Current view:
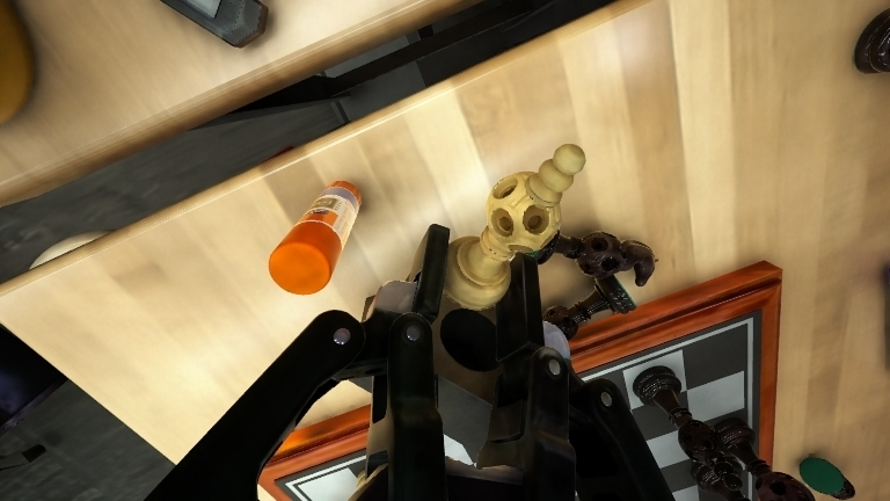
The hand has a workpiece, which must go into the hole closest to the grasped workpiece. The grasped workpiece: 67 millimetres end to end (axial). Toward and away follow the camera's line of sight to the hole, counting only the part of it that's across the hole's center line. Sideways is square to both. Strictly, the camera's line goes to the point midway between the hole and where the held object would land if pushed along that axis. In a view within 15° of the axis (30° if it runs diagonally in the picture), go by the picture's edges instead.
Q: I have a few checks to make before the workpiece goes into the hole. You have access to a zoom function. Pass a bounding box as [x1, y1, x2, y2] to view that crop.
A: [260, 21, 740, 501]
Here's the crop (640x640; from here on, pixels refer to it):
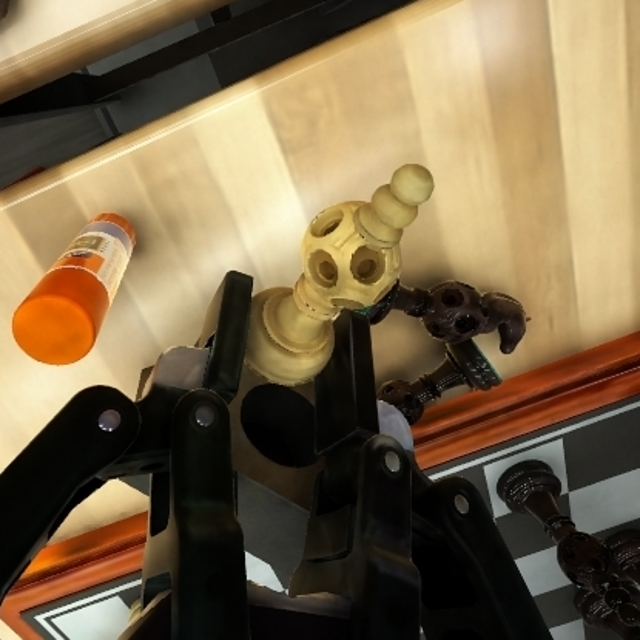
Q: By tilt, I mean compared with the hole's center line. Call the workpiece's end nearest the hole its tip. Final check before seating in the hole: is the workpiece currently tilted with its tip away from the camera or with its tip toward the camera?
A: It is tilted with its tip 17° away from the camera.
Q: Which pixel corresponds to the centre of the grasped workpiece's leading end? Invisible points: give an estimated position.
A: (280, 339)
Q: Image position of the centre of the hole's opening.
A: (284, 422)
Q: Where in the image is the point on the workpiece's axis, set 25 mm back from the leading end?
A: (316, 294)
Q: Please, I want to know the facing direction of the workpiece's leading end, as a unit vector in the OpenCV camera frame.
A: [-0.30, 0.50, 0.81]
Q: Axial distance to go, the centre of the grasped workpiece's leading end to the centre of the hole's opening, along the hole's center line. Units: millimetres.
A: 27.8 mm
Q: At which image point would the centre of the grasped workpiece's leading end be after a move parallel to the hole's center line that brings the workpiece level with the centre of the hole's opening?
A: (245, 396)
